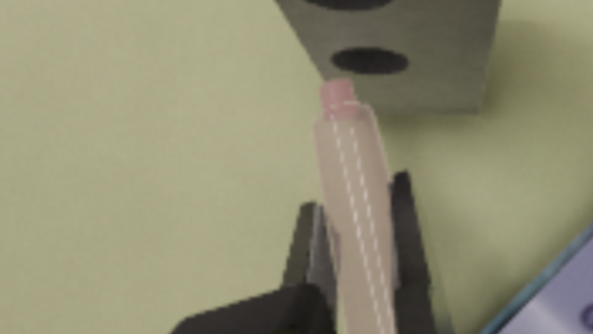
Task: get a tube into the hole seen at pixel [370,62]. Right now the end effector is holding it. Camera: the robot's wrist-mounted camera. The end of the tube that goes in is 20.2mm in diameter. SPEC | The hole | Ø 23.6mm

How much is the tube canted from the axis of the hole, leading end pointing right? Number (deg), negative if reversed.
-17
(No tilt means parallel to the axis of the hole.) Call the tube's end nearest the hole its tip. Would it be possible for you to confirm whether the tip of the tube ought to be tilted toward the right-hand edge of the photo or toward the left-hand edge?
It ought to be tilted toward the right-hand edge.
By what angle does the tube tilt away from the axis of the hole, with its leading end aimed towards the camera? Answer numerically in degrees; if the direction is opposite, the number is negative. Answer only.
-4
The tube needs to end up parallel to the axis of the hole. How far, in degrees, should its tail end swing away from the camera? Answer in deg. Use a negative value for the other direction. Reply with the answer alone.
4
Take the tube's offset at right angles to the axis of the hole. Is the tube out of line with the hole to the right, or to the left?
left
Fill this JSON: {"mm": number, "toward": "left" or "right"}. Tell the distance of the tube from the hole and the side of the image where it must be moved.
{"mm": 10, "toward": "right"}
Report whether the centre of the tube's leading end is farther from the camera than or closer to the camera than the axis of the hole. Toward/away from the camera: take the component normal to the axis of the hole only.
Farther
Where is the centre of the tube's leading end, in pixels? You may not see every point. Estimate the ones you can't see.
(334, 85)
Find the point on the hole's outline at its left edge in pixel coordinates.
(330, 59)
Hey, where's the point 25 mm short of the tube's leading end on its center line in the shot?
(352, 166)
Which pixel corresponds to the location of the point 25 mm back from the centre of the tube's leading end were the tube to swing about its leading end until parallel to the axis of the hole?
(327, 170)
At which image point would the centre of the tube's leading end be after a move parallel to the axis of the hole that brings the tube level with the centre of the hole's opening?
(335, 73)
